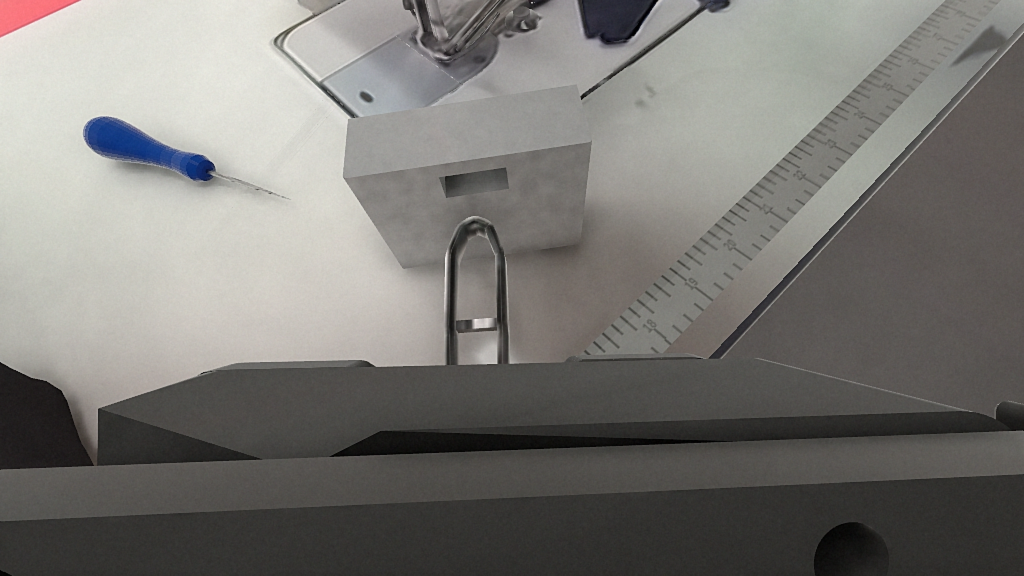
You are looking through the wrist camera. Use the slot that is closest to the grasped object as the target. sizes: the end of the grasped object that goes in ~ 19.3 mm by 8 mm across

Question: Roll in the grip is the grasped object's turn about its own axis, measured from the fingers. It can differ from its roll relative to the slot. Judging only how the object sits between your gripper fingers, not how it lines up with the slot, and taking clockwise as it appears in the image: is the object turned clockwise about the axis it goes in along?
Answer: No
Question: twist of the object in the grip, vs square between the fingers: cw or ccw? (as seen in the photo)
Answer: ccw
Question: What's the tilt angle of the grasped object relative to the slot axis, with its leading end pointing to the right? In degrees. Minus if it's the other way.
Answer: 5
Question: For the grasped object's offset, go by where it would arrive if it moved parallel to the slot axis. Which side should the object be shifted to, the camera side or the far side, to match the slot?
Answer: The camera side, 12.1 mm.
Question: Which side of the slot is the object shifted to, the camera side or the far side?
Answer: The far side, 12.1 mm.
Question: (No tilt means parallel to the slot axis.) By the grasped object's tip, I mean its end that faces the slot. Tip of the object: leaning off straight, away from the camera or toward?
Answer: Toward
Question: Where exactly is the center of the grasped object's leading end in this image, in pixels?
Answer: (476, 221)
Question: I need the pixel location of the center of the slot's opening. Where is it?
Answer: (475, 183)
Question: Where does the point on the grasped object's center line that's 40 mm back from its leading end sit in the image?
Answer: (475, 333)
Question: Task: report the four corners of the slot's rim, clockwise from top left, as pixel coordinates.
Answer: (438, 177), (506, 167), (509, 188), (446, 198)
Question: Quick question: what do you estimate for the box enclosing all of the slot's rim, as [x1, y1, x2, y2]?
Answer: [438, 167, 509, 198]
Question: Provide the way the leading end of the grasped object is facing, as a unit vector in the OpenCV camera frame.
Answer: [-0.02, -0.93, 0.38]
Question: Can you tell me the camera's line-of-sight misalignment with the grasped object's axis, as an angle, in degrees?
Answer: 59°
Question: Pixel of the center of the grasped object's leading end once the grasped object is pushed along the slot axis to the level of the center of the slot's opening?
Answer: (475, 206)
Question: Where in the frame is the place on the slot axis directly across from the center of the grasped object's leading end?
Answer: (476, 199)
